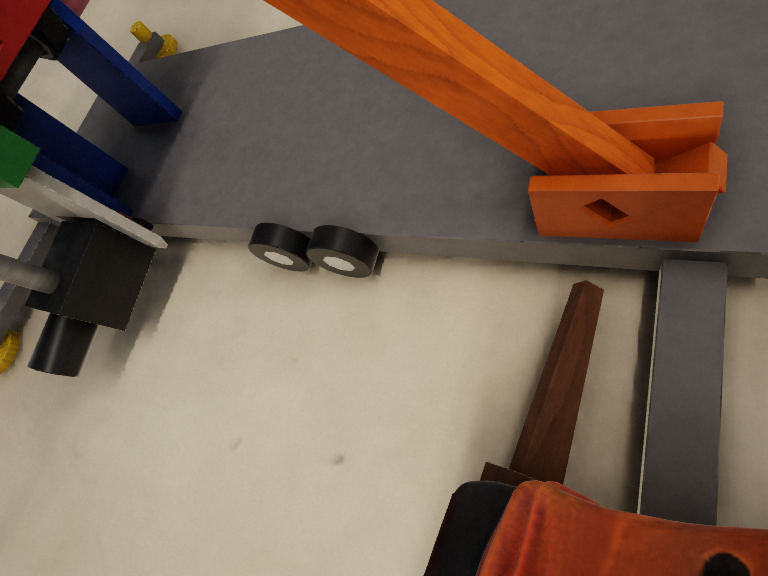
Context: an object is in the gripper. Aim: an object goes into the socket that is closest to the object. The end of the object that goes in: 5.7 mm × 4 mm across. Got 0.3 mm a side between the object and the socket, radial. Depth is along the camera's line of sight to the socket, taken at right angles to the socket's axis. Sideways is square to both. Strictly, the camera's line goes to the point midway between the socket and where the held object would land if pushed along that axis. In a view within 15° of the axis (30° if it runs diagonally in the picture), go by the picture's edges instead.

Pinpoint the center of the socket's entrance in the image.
(605,213)

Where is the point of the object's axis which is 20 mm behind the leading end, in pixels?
(563,376)

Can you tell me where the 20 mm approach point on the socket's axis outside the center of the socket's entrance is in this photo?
(594,301)

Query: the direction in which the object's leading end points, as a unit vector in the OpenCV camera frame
[0.38, -0.88, 0.30]

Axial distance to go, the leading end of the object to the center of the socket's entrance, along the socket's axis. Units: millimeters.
16 mm

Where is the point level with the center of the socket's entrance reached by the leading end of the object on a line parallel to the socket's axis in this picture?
(597,216)

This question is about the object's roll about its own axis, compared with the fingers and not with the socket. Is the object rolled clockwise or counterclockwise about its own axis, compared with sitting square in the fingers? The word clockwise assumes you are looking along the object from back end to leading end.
counterclockwise

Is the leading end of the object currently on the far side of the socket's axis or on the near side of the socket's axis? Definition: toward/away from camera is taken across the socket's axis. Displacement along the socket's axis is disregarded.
far side

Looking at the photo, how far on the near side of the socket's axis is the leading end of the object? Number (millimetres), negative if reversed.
-2

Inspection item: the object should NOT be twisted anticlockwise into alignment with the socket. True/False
True

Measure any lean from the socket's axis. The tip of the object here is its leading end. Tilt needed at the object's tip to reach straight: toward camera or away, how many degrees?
Toward, 4°

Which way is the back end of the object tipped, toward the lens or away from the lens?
Toward the lens

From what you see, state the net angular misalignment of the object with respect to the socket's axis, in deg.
8
